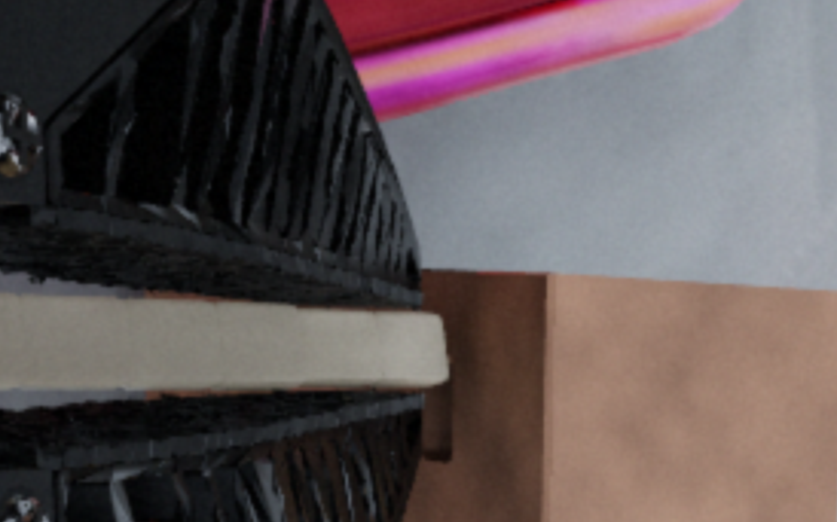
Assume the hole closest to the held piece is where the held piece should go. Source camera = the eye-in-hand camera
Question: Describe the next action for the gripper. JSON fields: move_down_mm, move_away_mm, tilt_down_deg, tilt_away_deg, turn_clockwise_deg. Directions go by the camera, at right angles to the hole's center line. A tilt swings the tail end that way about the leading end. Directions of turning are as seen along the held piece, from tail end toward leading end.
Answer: {"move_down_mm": 5.3, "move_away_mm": 2.8, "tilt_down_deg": -1, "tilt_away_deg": 4, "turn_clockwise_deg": 14}
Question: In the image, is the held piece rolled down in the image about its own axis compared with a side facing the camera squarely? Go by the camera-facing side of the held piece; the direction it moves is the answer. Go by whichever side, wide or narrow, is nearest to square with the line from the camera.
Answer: no
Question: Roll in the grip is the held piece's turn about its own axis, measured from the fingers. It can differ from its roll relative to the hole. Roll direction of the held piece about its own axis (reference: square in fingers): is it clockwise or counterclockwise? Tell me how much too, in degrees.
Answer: 12° counterclockwise
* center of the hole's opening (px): (436, 407)
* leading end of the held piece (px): (437, 350)
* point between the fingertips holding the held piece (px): (374, 349)
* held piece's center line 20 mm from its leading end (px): (228, 346)
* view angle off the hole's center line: 62°
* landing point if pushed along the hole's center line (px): (450, 351)
